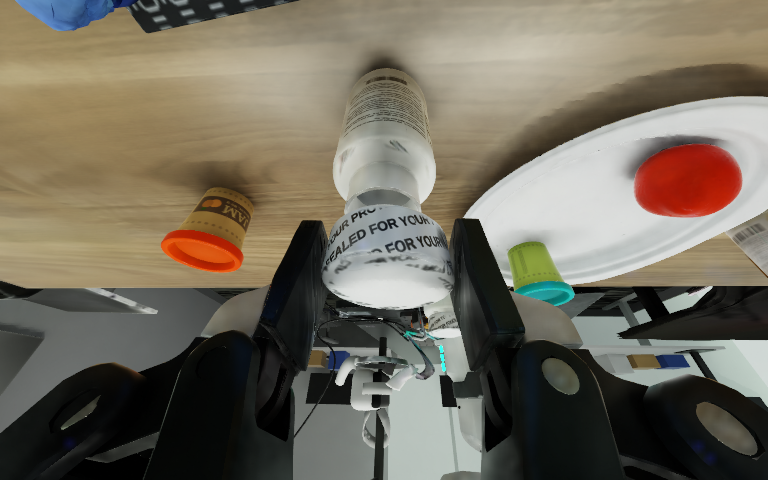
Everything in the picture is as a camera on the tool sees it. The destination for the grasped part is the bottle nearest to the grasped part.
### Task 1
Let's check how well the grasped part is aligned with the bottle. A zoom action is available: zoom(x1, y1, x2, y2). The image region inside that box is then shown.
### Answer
zoom(270, 100, 510, 340)
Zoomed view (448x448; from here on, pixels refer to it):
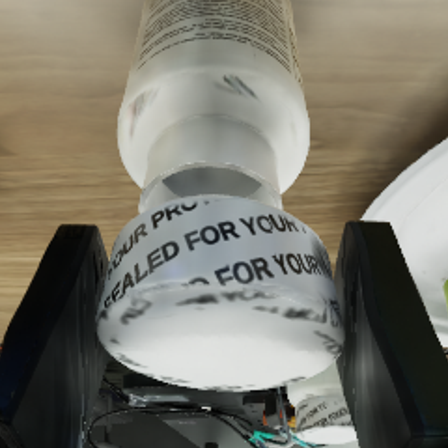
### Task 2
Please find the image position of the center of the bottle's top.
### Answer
(210, 215)
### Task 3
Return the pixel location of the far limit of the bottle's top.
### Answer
(210, 257)
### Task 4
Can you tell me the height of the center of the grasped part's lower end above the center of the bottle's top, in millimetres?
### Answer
17.4
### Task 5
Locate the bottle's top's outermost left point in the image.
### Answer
(138, 214)
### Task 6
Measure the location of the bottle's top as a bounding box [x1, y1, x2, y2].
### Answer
[138, 161, 282, 257]
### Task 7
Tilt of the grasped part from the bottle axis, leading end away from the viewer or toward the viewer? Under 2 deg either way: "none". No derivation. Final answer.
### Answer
none
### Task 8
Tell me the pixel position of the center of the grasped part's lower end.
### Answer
(220, 264)
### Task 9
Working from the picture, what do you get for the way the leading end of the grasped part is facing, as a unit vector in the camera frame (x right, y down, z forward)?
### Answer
[0.04, -0.81, 0.59]
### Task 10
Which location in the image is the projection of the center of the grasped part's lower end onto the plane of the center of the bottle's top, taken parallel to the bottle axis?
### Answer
(221, 193)
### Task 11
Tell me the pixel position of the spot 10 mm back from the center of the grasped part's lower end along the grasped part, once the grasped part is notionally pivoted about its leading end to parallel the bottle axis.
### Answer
(219, 314)
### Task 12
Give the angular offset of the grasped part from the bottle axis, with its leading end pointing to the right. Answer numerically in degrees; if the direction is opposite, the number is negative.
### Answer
1
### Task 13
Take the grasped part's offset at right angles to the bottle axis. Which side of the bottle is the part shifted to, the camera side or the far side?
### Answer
The camera side, 7.0 mm.
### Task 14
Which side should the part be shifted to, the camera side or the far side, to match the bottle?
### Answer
The far side, 7.0 mm.
